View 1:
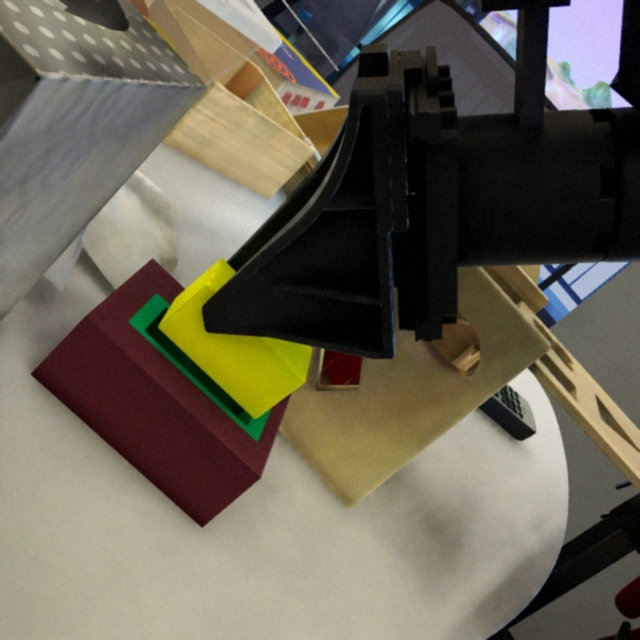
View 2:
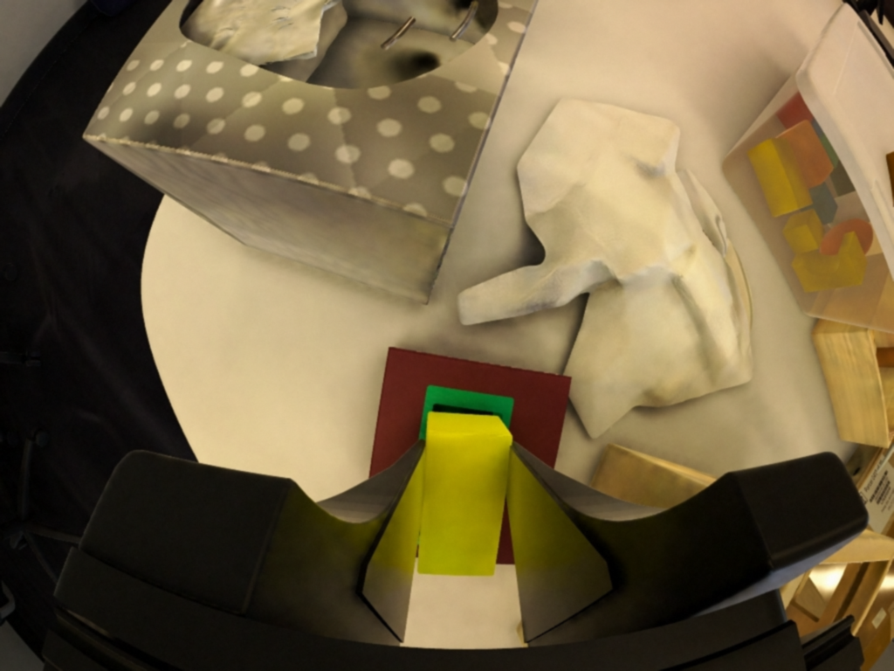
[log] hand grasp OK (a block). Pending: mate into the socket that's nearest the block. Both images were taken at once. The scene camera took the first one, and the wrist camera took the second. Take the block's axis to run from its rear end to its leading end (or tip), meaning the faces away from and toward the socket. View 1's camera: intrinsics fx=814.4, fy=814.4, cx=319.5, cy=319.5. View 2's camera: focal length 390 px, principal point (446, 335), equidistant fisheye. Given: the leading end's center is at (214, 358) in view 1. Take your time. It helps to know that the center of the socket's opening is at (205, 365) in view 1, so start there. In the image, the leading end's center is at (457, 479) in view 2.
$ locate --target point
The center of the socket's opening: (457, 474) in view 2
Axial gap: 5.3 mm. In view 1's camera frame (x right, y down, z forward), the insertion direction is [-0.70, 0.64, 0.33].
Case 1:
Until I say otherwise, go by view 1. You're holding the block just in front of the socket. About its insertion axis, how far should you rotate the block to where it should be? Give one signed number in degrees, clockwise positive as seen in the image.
+5°
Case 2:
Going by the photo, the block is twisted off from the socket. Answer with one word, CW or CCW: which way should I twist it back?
CW
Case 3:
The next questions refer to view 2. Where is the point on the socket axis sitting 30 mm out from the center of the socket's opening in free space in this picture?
(466, 499)
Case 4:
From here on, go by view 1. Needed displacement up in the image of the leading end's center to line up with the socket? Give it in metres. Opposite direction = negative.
0.0005
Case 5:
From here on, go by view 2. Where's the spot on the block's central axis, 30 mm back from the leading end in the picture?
(462, 510)
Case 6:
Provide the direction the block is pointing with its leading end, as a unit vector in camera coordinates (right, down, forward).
[-0.03, -0.02, 1.00]
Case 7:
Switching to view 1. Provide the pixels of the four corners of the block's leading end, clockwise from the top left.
(174, 298), (265, 386), (254, 420), (156, 327)
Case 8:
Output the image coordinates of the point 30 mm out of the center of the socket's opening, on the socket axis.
(251, 322)
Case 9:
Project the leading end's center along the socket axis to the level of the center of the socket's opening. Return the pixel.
(206, 366)
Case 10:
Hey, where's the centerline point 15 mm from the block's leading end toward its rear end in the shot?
(237, 339)
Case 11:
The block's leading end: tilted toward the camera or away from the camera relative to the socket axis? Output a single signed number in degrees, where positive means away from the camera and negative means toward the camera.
3
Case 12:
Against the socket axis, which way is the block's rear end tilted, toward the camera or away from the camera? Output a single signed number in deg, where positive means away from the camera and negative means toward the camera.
-3
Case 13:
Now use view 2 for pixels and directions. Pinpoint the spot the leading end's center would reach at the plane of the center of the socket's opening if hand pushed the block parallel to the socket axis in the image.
(456, 475)
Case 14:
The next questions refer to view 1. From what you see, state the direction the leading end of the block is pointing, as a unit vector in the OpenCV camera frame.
[-0.73, 0.57, 0.36]
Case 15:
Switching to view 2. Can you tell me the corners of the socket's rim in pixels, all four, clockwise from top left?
(433, 403), (503, 413), (478, 536), (412, 530)
